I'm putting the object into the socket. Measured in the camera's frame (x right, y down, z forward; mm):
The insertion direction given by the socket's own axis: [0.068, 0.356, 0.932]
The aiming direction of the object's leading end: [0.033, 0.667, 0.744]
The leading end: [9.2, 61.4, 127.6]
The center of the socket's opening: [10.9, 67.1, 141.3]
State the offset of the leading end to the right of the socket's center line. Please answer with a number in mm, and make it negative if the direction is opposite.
-1
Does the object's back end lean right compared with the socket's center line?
Yes
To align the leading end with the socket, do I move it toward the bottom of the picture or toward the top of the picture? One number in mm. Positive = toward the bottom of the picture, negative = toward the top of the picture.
0
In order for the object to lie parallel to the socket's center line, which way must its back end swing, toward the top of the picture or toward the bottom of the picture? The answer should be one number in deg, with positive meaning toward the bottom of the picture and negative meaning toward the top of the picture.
21
